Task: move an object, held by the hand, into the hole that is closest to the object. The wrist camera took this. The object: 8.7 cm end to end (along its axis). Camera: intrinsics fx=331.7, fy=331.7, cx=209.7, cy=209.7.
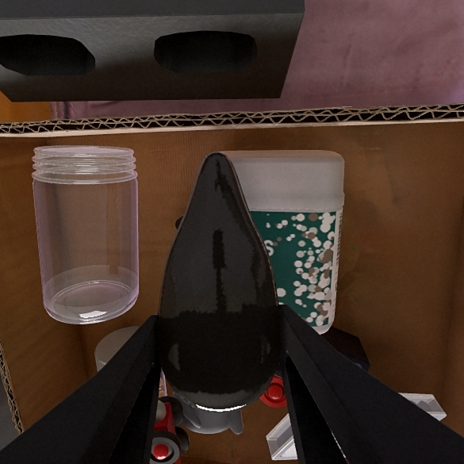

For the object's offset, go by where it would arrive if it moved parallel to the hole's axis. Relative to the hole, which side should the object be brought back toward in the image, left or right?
Left
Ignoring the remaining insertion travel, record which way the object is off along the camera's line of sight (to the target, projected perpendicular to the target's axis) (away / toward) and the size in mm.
Toward, 3.1 mm
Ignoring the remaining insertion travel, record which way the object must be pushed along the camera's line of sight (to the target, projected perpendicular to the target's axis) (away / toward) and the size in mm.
Away, 3.1 mm
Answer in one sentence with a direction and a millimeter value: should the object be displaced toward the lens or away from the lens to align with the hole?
It should be displaced 3.1 mm away from the lens.
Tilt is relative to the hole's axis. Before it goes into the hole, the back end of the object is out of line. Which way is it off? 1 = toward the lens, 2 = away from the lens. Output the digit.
2
